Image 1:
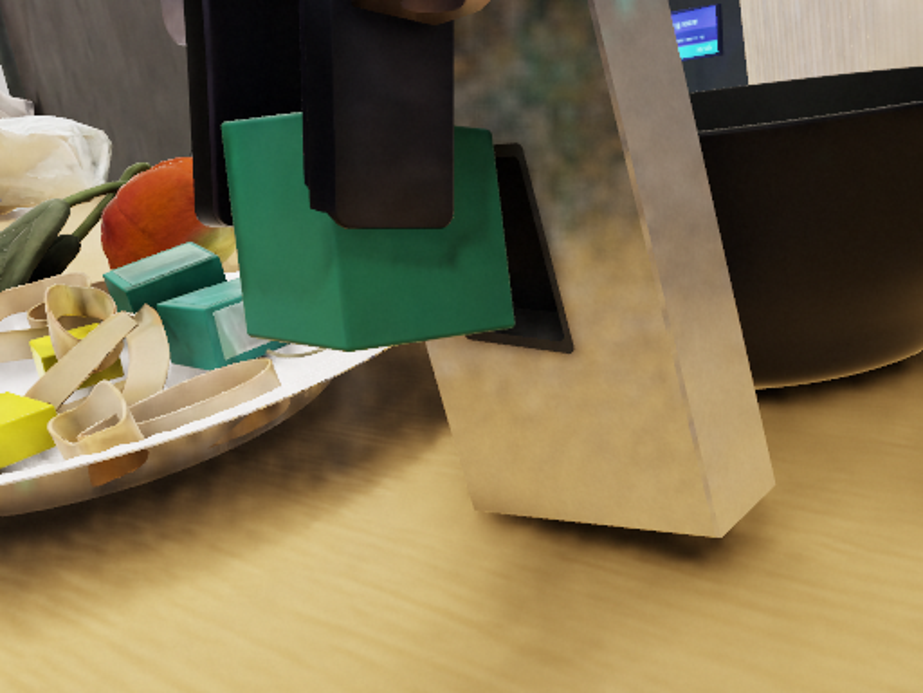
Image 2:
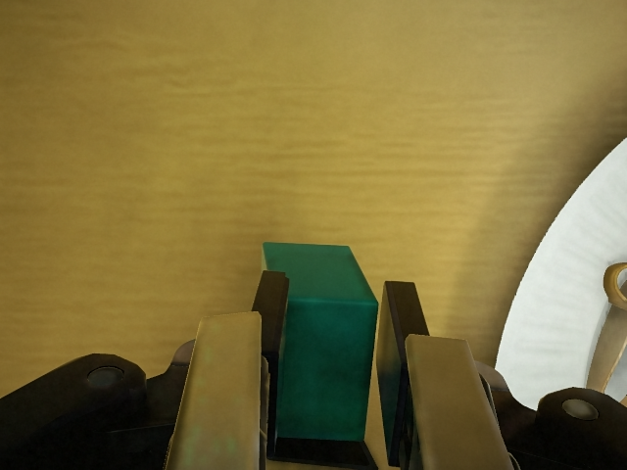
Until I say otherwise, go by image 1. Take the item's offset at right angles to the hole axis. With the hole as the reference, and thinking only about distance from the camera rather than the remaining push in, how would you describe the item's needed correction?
Further from the camera
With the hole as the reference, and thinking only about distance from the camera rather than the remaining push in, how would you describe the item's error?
Closer to the camera than the target
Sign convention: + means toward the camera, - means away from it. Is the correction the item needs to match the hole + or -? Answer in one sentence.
The correction is -.
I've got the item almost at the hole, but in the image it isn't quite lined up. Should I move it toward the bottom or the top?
bottom
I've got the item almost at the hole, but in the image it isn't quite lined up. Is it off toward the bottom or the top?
top
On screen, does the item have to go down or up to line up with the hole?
Down
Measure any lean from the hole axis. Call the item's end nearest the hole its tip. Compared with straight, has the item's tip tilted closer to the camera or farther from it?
Farther from the camera.
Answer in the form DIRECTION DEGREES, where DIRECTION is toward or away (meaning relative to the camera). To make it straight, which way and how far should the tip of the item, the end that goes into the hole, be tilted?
toward 7
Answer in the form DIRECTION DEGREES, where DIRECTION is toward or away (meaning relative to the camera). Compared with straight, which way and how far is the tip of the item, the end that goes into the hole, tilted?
away 7
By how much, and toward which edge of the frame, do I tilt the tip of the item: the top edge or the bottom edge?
12° toward the top edge
